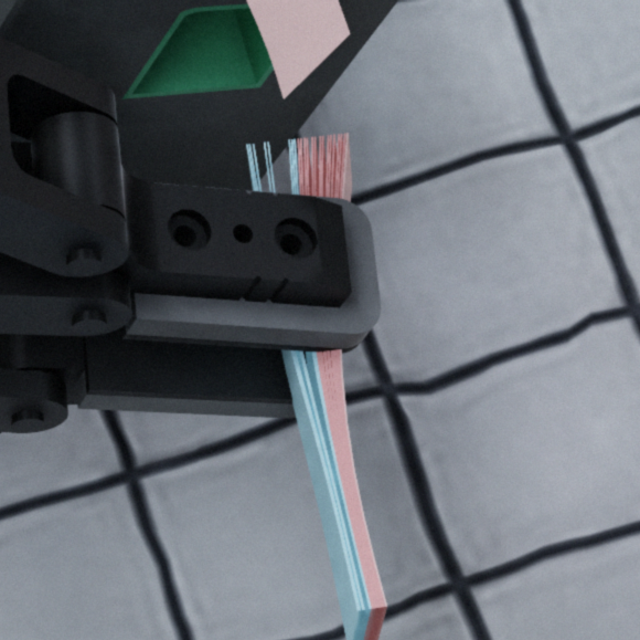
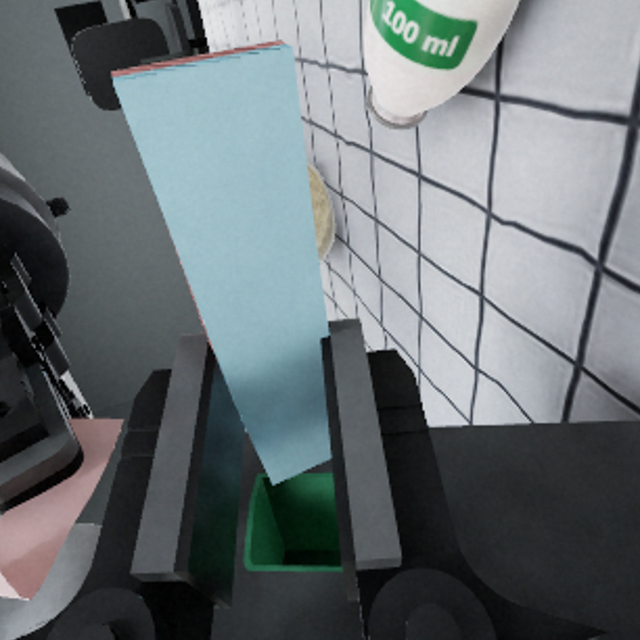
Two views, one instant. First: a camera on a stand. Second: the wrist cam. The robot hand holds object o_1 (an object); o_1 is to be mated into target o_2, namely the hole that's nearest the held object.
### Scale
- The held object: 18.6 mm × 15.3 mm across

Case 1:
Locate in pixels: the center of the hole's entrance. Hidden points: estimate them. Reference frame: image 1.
[222, 50]
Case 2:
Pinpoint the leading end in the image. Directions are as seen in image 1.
[299, 162]
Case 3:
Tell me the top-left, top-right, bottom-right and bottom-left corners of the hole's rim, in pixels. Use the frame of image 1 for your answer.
[189, 9], [315, 5], [254, 88], [131, 94]
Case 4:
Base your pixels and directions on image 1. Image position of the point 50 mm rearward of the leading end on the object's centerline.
[341, 466]
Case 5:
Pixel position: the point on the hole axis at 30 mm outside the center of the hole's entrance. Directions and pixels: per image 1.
[275, 222]
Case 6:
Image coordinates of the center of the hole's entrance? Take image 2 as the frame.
[304, 517]
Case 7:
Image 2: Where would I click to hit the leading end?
[295, 438]
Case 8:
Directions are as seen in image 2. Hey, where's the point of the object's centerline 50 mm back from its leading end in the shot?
[253, 260]
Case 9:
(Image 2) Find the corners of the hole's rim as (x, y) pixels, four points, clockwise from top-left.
[258, 477], [357, 476], [360, 566], [245, 565]
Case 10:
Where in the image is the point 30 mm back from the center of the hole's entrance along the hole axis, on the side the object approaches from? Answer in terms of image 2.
[284, 436]
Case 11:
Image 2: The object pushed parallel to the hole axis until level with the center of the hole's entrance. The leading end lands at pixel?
[306, 489]
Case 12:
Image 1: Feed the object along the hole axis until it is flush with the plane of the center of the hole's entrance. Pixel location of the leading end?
[264, 48]
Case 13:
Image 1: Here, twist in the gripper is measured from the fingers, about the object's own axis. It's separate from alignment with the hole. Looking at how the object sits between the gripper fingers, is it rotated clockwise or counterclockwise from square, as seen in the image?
Counterclockwise
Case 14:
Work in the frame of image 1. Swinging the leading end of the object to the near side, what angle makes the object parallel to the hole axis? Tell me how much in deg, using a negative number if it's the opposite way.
3
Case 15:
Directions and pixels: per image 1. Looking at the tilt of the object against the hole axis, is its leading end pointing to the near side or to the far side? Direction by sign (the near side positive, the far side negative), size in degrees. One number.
-3
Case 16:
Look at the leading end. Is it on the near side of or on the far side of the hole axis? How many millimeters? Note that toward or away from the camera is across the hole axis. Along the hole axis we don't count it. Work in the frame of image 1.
Far side, 4 mm
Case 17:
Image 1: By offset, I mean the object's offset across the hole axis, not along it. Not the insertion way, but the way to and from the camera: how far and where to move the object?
4 mm closer to the camera
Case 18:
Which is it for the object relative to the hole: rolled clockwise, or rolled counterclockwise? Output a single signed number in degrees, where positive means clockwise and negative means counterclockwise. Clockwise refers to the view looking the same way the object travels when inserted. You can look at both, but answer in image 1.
-26
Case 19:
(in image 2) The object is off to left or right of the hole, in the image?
Right
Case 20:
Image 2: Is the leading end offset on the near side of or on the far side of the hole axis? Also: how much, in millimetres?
Far side, 7 mm
